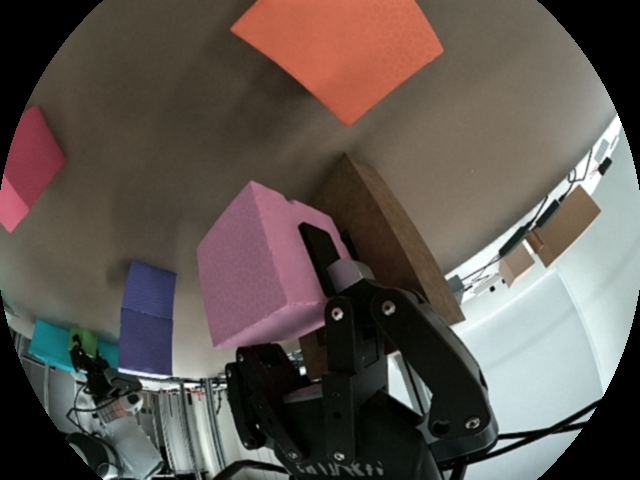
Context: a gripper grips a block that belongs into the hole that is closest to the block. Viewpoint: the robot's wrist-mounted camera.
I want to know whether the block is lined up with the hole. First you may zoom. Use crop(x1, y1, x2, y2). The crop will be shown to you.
crop(190, 120, 460, 390)
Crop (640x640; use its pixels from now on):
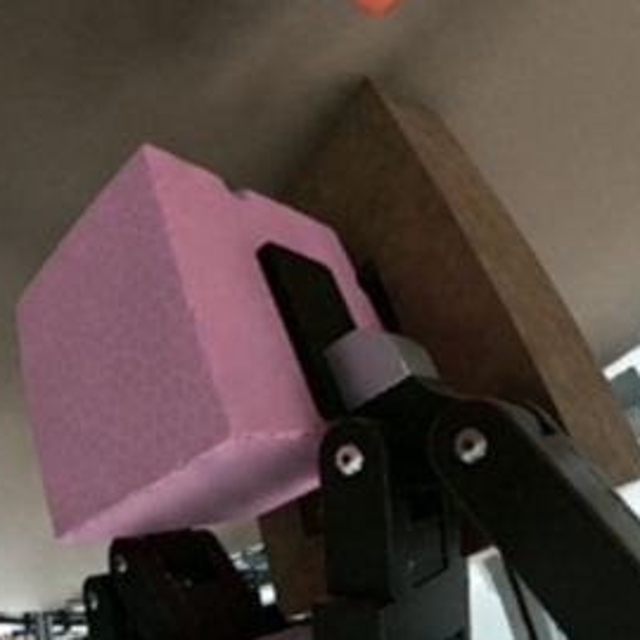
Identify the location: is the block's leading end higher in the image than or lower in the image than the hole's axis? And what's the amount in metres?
higher, 0.0068 m
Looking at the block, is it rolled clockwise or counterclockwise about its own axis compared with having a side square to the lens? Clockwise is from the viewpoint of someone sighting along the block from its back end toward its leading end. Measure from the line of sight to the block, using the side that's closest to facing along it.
counterclockwise
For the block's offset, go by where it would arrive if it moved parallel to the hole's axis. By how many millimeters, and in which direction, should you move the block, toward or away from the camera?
3.4 mm toward the camera
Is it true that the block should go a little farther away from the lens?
No
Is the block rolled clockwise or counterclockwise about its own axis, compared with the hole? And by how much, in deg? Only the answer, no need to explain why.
clockwise, 1 degree
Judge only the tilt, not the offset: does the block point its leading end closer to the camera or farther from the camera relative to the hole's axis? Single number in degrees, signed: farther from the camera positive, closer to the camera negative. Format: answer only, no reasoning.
19
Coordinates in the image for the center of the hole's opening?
(338,405)
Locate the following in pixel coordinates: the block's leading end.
(294,377)
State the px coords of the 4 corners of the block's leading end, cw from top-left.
(195,339), (334,226), (434,426), (257,516)
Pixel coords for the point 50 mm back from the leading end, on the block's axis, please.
(144,364)
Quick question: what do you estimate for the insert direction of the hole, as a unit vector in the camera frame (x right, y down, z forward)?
[0.81, 0.18, 0.55]
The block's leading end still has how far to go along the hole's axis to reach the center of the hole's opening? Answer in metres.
0.0134 m
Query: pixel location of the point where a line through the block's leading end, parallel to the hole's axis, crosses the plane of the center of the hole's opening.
(333,381)
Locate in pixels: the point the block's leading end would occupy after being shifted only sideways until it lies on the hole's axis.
(299,403)
